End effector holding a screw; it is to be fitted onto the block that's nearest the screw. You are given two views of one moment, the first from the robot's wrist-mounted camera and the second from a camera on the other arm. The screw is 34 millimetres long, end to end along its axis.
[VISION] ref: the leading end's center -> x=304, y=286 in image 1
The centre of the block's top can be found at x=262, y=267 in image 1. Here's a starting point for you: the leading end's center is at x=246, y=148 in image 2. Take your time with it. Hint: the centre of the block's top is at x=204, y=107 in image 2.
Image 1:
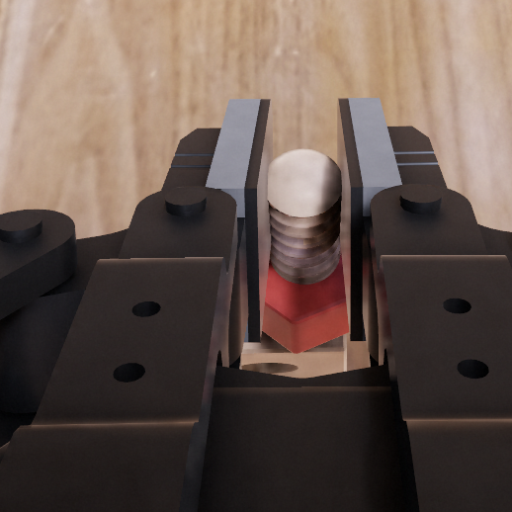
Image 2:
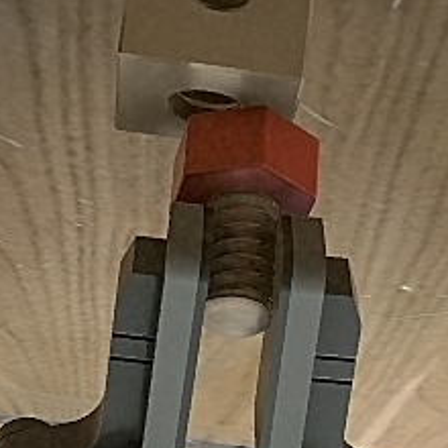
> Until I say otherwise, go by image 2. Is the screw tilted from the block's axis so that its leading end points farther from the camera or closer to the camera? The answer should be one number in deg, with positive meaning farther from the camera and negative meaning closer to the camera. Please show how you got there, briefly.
If it were straight, the screw would be seen about 67° from end-on
It's seen about 53° from end-on
Its back end leans 67 - 53 = 14° closer to the camera, so its leading end points farther from the camera
Answer: 14

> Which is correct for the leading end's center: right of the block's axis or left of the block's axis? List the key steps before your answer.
Leading end at x=246, y=148, block at x=204, y=107
Gap along the axis ≈ 4.2 mm
Pushed straight on, it lands at x=249, y=125
Its miss has a component of 45.9 px right
Scale that way ≈ 6.03 px/mm
Offset = 45.9 / 6.03 = 7.6 mm
Answer: Right

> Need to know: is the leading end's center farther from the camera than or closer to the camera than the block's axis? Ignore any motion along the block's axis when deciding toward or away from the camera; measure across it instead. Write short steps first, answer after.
Image 2: leading end at x=246, y=148, block at x=204, y=107
Image 1: leading end at x=304, y=286, block at x=262, y=267
Let g be the gap along the axis, d the offset away from image 2's camera, and s the offset to the right in image 2
s ≈ 7.6 mm
In image 2 it looks 5.8 mm out along the axis: 0.91 g + 0.41 d - 0.01 s = 5.8
In image 1 it looks -5.1 mm out along the axis: 0.27 g - 0.94 d - 0.22 s = -5.1
Solving: g = 4.3 mm, d = 4.9 mm
Answer: Farther
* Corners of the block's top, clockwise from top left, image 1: x=184, y=190, x=342, y=186, x=347, y=351, x=176, y=355
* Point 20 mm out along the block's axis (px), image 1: x=254, y=235
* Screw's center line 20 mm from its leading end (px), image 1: x=303, y=226
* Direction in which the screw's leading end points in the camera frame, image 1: [0.00, 0.69, 0.72]
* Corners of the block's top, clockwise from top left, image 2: x=115, y=55, x=306, y=81, x=285, y=154, x=113, y=131
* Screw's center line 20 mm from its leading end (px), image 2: x=239, y=248
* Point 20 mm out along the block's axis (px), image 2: x=191, y=221
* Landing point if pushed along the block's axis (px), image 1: x=305, y=292

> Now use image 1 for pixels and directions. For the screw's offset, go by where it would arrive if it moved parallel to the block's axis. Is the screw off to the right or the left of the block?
It's off to the right.

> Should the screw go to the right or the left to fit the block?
It should go to the left.

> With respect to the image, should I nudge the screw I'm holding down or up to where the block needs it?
up

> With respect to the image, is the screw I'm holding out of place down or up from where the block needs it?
down
